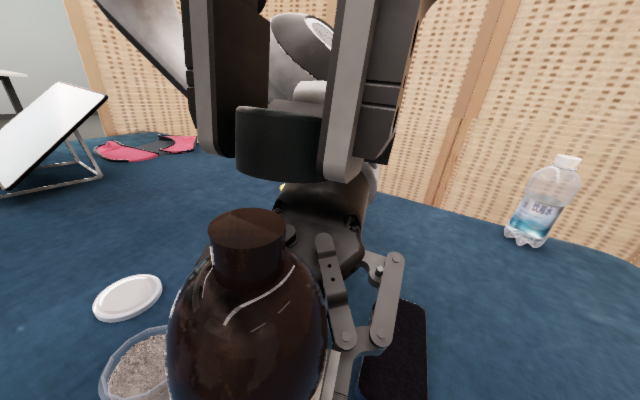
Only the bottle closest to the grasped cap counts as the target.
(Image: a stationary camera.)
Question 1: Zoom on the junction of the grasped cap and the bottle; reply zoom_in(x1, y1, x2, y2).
zoom_in(160, 70, 420, 330)
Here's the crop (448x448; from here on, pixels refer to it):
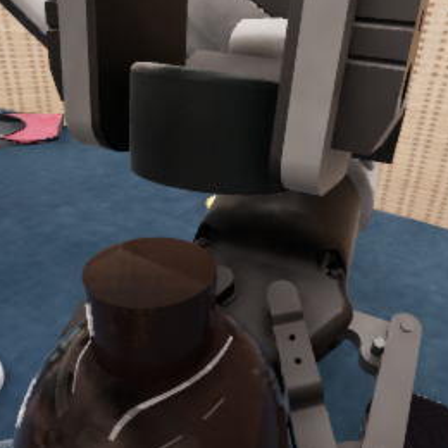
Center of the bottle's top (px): (152, 267)
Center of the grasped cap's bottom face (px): (217, 172)
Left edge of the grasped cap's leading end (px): (130, 165)
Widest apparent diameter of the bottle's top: 135 px
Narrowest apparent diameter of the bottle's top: 71 px
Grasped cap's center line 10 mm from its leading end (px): (222, 111)
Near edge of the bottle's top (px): (147, 308)
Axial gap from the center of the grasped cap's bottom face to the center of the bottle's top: 0.0196 m
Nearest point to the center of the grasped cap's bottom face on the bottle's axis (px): (146, 167)
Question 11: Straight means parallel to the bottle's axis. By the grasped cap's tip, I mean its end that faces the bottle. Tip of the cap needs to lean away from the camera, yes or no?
Yes
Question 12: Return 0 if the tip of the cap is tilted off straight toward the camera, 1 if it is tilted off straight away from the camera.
0
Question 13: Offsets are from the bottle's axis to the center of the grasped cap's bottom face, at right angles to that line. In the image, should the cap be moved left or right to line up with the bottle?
Left
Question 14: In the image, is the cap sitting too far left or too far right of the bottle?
Right
